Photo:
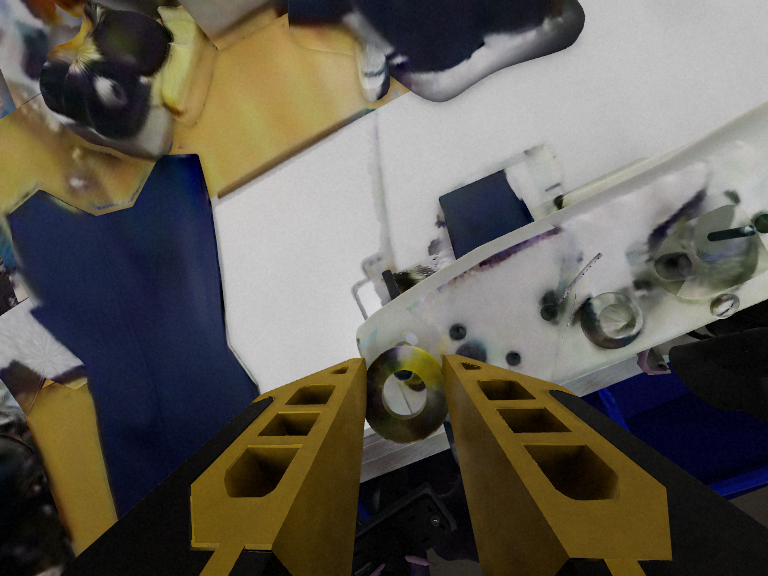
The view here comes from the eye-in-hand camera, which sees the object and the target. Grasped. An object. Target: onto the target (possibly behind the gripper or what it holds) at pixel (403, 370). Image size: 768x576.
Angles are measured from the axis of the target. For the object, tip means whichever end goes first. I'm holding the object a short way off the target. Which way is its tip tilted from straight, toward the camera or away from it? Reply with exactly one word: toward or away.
away
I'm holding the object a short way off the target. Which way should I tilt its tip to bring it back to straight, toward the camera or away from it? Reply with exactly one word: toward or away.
toward
